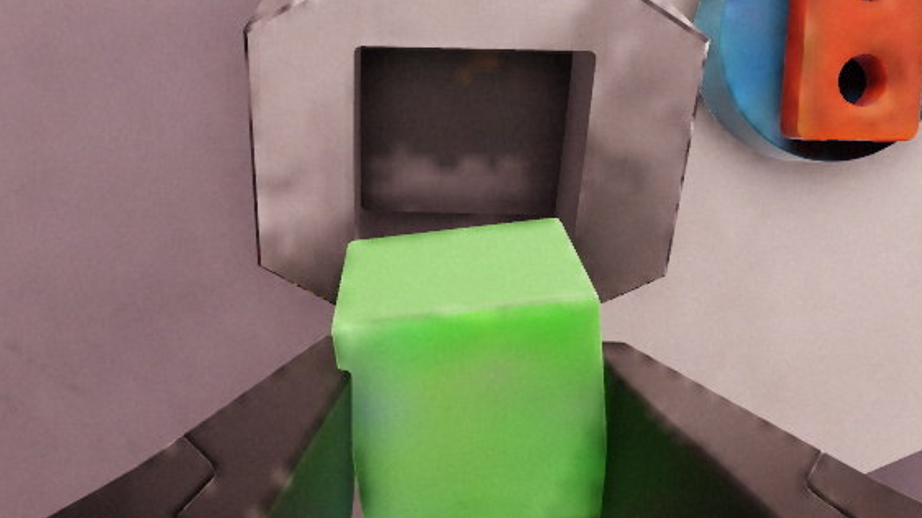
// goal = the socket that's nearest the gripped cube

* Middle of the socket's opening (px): (468, 162)
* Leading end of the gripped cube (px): (463, 324)
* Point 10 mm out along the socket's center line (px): (472, 193)
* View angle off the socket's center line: 22°
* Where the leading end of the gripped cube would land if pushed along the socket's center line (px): (460, 292)
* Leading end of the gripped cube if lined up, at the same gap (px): (471, 187)

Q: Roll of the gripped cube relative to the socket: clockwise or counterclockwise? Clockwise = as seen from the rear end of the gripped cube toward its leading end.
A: Counterclockwise

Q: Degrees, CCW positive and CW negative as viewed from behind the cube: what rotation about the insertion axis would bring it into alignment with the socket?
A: -8°

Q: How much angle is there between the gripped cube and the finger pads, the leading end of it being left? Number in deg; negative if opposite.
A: 0

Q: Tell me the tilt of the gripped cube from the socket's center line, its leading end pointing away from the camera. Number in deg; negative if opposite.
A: 8

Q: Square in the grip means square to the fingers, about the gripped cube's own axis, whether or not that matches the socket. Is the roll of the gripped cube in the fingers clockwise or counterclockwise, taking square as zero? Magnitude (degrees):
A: Counterclockwise, 8°

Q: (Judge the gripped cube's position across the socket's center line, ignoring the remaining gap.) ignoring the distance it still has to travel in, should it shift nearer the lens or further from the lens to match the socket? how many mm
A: nearer the lens, 19 mm
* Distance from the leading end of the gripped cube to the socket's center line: 20 mm
